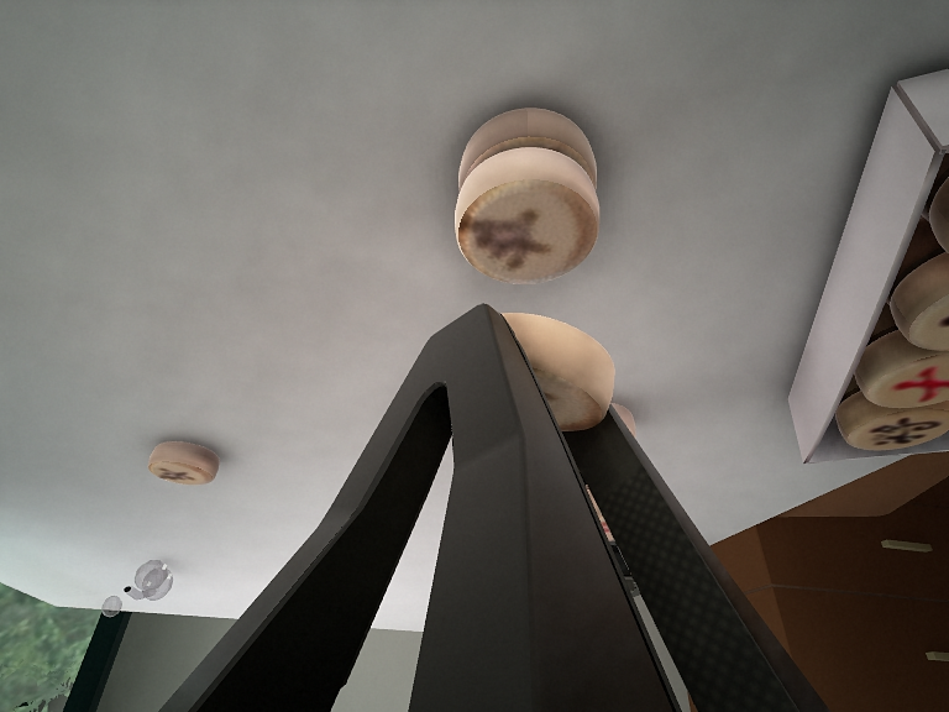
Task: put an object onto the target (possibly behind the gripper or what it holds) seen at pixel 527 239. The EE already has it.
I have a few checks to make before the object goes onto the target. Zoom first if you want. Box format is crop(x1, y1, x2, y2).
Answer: crop(320, 100, 670, 450)
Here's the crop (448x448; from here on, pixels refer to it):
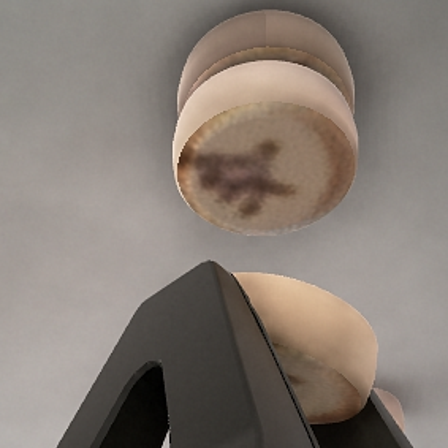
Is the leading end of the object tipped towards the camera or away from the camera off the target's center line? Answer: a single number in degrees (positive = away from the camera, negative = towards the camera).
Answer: -6.6
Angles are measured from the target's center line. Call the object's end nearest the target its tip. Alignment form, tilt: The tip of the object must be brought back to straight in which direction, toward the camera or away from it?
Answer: The tip must be brought back 6.6° away from the camera.
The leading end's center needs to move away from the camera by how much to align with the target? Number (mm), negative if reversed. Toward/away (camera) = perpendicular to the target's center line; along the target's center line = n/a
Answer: -8.5
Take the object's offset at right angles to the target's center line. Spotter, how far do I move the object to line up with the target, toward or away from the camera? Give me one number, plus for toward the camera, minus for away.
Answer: +8.5 mm
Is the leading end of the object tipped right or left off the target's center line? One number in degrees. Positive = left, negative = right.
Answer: -16.6
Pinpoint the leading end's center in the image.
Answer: (282, 321)
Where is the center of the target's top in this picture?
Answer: (265, 178)
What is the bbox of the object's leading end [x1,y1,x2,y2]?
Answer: [190, 265, 379, 367]
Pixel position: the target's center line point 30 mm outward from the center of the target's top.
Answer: (272, 357)
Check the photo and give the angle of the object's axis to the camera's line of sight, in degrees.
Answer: 62.5
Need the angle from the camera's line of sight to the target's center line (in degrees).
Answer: 42.8
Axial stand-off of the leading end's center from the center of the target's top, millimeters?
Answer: 18.9 mm
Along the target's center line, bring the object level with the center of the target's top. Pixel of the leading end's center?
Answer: (276, 220)
